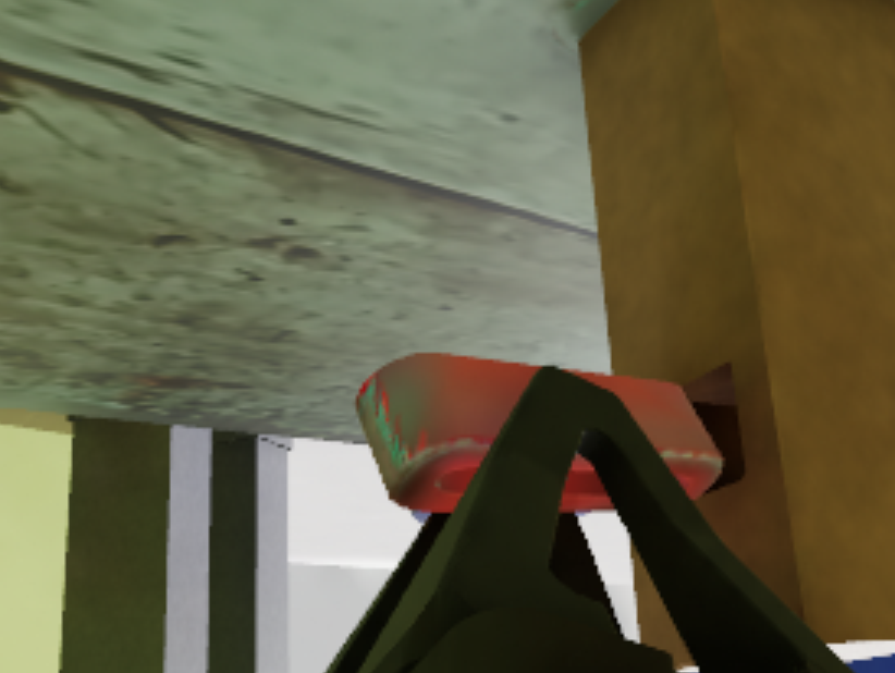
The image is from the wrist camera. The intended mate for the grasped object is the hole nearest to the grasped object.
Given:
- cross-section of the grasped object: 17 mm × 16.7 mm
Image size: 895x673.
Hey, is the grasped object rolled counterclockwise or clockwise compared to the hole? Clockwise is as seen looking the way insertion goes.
Counterclockwise
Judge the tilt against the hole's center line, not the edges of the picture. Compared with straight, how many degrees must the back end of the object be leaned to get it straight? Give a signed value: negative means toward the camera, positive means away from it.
+9.5°
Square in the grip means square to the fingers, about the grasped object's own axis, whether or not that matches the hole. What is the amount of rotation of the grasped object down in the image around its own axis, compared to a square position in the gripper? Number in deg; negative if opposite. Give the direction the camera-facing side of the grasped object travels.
-1.5
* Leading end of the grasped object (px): [693, 450]
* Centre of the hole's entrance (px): [700, 435]
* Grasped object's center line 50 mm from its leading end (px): [470, 436]
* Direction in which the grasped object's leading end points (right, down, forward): [0.70, 0.08, 0.71]
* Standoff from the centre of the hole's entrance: 1.5 mm
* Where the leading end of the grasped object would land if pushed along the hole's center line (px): [699, 451]
